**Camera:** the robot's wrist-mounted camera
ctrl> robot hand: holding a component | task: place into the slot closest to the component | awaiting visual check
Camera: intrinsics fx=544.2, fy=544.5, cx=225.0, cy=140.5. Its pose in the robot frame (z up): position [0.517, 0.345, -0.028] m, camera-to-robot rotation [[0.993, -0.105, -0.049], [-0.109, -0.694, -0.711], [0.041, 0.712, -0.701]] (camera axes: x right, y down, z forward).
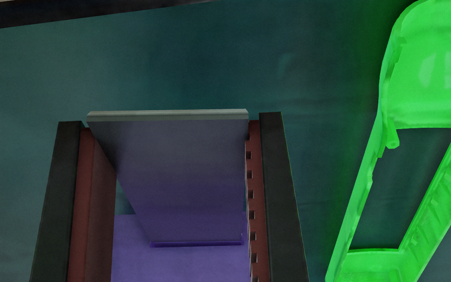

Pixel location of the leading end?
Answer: (196, 237)
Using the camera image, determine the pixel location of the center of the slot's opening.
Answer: (197, 239)
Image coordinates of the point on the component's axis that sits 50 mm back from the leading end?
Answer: (184, 188)
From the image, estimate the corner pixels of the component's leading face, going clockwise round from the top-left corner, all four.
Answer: (151, 233), (240, 232), (240, 240), (151, 242)
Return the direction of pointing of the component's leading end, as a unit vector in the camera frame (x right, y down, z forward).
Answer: [0.01, 0.42, 0.91]
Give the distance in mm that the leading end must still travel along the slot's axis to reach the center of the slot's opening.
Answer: 3.0 mm
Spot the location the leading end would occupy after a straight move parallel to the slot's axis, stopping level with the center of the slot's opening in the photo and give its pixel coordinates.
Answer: (196, 240)
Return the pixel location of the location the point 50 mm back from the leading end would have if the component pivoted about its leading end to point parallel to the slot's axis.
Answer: (189, 176)
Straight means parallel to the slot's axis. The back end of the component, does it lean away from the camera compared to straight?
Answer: No
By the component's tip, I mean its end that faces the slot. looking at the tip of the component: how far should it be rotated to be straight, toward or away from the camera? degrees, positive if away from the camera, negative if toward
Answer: -4°
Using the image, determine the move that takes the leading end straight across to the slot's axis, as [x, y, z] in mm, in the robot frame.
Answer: [0.2, 0.0, -0.2]
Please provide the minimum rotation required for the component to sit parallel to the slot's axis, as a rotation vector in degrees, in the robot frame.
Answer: [-4, 1, -1]
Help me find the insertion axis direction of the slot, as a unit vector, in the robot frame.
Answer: [-0.10, -0.96, -0.27]
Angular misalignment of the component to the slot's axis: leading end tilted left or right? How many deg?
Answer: Right, 2 deg
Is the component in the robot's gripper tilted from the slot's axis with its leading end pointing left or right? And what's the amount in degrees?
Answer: Right, 2 deg
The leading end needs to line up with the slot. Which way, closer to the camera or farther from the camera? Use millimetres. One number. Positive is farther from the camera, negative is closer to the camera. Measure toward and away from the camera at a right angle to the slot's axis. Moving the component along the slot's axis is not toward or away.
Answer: 0.2
